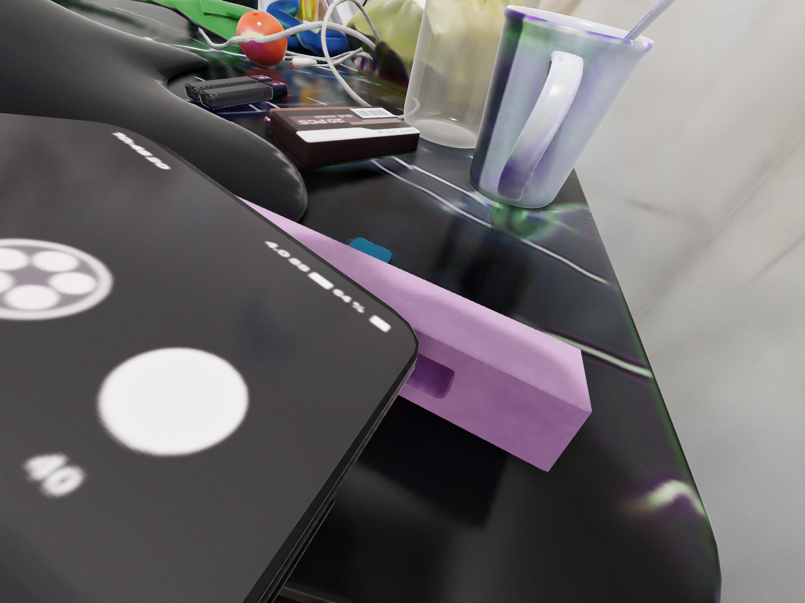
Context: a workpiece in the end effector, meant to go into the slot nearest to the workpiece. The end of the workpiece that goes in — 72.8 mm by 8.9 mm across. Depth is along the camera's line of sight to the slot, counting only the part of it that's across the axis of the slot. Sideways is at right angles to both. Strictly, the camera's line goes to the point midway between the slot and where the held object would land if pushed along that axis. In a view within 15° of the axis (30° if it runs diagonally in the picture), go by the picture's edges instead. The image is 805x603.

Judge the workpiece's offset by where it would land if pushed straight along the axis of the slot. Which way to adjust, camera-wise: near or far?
Far.

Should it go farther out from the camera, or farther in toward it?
Farther out from the camera, 14.1 mm.

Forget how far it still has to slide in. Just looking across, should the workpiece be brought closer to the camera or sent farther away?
farther away

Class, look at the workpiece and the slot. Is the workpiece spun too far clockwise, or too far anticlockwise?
clockwise

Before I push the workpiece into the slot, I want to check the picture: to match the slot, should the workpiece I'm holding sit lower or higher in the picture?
lower
